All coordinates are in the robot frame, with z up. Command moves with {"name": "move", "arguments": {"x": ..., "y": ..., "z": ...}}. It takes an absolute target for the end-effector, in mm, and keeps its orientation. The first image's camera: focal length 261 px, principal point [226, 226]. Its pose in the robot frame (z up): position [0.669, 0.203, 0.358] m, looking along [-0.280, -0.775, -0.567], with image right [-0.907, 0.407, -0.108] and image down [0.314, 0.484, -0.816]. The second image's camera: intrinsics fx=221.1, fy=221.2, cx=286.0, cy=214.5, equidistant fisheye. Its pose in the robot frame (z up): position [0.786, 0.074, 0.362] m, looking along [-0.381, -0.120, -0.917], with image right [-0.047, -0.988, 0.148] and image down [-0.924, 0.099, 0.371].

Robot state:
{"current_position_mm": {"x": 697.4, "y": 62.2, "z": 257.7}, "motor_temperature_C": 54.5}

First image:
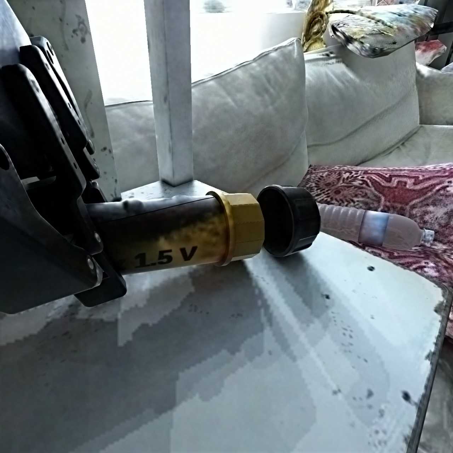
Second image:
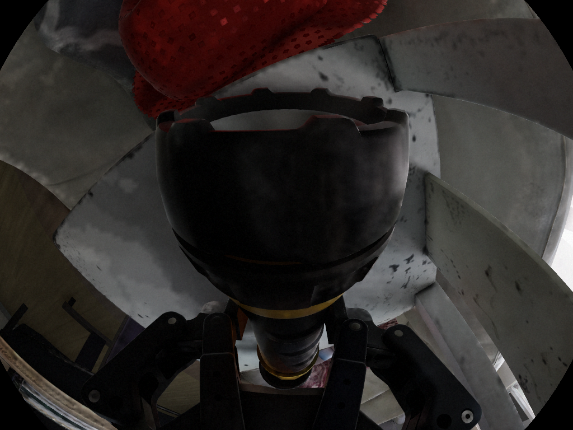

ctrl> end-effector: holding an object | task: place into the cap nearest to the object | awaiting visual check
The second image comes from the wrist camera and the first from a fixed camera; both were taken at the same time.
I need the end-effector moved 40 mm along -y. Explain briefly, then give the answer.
Now at {"x": 697.4, "y": 62.2, "z": 257.7}
Move by {"x": 0.0, "y": -40.0, "z": 0.0}
x: 697.4 + 0.0 = 697.4
y: 62.2 - 40.0 = 22.2
z: 257.7 + 0.0 = 257.7
Answer: {"name": "move", "arguments": {"x": 697.4, "y": 22.2, "z": 257.7}}
